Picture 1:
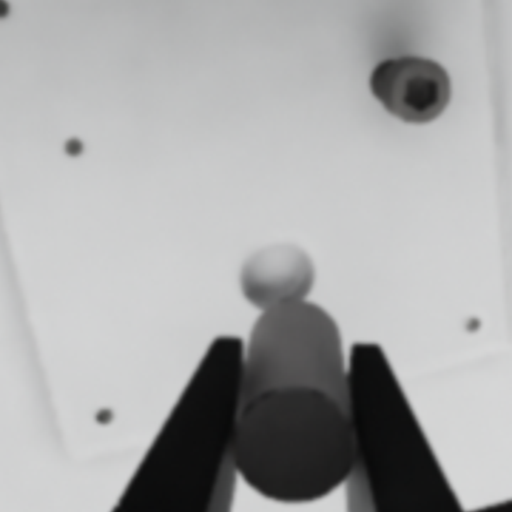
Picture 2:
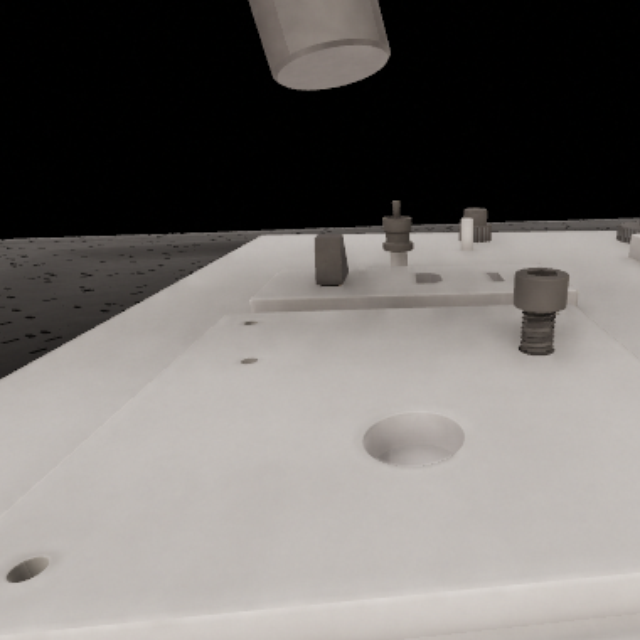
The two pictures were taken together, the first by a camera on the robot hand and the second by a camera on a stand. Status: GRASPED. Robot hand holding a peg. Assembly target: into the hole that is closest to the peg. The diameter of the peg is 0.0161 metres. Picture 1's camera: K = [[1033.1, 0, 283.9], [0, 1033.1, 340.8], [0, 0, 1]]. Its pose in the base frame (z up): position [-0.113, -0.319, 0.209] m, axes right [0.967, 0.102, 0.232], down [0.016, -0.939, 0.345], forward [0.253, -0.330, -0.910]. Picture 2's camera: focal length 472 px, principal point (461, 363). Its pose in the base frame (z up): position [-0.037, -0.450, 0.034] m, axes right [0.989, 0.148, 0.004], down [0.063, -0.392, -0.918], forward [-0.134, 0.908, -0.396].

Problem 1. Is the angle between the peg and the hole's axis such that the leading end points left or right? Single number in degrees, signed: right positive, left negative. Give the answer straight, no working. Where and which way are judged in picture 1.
14
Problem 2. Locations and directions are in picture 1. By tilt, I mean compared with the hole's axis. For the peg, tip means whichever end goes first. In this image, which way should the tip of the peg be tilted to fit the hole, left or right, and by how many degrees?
Left, 14 degrees
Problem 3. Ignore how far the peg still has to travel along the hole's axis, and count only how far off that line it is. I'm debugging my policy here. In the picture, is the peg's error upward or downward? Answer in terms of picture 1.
Upward
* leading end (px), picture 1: (295, 344)
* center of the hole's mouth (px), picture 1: (278, 275)
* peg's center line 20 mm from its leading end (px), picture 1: (294, 378)
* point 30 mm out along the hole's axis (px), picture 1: (312, 318)
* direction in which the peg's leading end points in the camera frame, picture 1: [0.01, -0.27, 0.96]
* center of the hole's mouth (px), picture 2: (414, 435)
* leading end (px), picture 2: (333, 69)
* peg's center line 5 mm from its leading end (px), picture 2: (322, 27)
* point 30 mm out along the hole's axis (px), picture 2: (407, 260)
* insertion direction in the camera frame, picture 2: [0.00, 0.92, 0.40]
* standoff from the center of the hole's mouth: 54.8 mm
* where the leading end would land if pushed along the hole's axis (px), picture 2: (364, 420)
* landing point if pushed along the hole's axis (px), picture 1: (235, 258)
